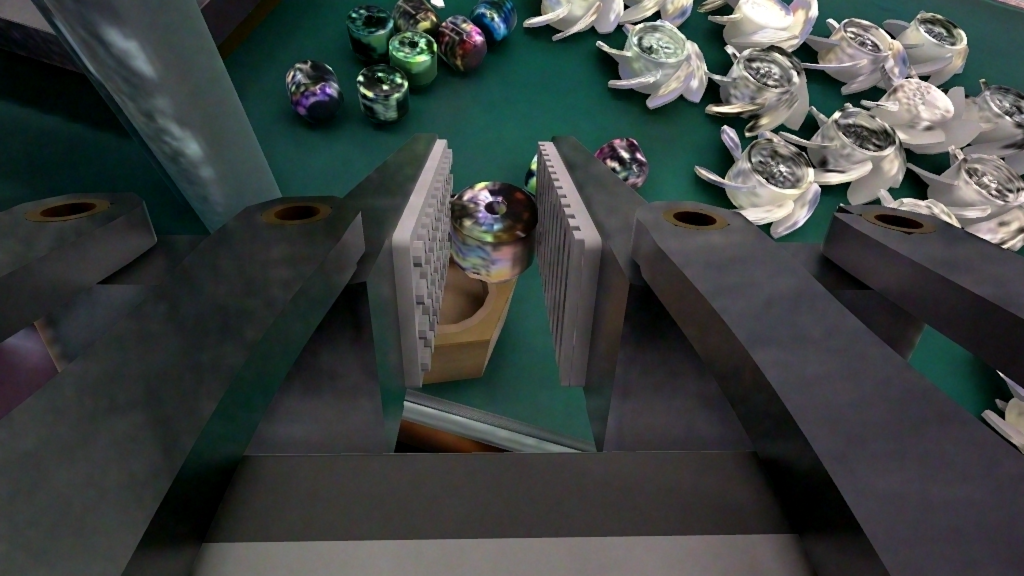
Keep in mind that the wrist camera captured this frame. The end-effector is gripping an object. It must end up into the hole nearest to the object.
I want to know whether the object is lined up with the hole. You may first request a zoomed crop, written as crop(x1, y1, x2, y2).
crop(350, 150, 630, 430)
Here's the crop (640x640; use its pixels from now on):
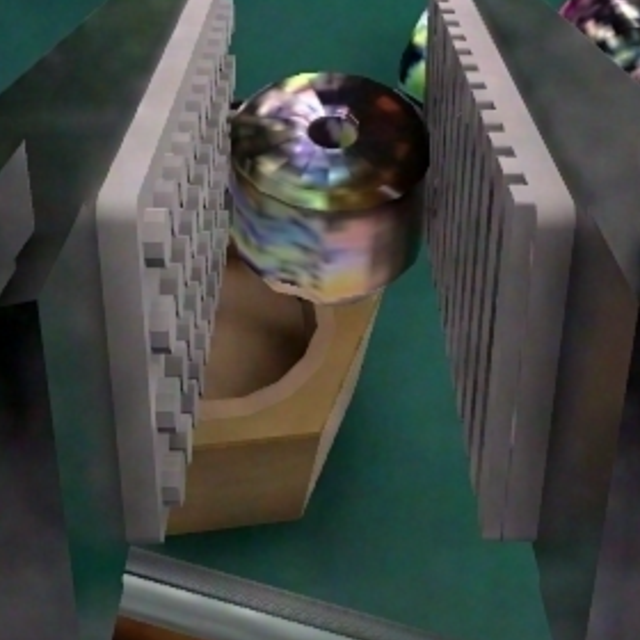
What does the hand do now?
Tilt the object's upper end 4 deg to the right and 12 deg nearer to the camera, pivoting on its leading end. Shift the object 12 mm to the left and 5 mm further from the camera. Then slide it straight in.
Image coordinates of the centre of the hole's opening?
(212, 302)
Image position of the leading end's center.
(326, 258)
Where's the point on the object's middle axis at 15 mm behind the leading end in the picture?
(331, 145)
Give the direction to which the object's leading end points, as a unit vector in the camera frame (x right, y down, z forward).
[-0.06, 0.65, 0.76]
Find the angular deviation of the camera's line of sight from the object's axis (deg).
43 deg
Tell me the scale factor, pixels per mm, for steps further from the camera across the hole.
7.5
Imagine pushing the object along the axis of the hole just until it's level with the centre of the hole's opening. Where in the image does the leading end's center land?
(309, 347)
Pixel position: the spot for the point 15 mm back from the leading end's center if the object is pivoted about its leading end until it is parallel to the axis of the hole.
(342, 172)
